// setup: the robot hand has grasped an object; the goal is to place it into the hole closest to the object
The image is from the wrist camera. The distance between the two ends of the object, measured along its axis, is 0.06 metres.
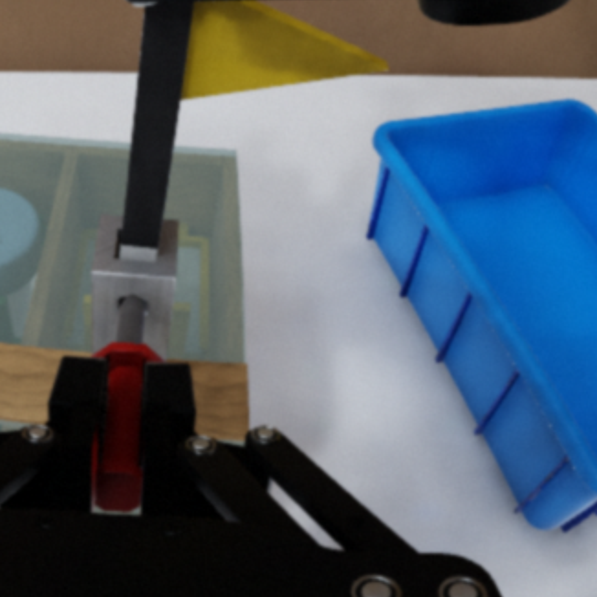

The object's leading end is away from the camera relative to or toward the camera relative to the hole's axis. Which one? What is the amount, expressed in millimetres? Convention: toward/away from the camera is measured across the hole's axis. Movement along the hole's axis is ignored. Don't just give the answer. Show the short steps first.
Leading end at (132, 299), hole at (131, 306)
Gap along the axis ≈ 2.8 mm
Pushed straight in, it lands at (133, 290)
Its miss has a component of 17.0 px toward the camera
Scale that way ≈ 2.57 px/mm
Offset = 17.0 / 2.57 = 6.6 mm
Answer: Toward, 6.6 mm
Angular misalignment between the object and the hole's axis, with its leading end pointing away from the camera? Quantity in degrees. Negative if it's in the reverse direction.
16
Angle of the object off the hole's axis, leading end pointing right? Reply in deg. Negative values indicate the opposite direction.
-1
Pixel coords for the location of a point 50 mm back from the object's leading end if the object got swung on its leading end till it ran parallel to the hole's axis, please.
(111, 491)
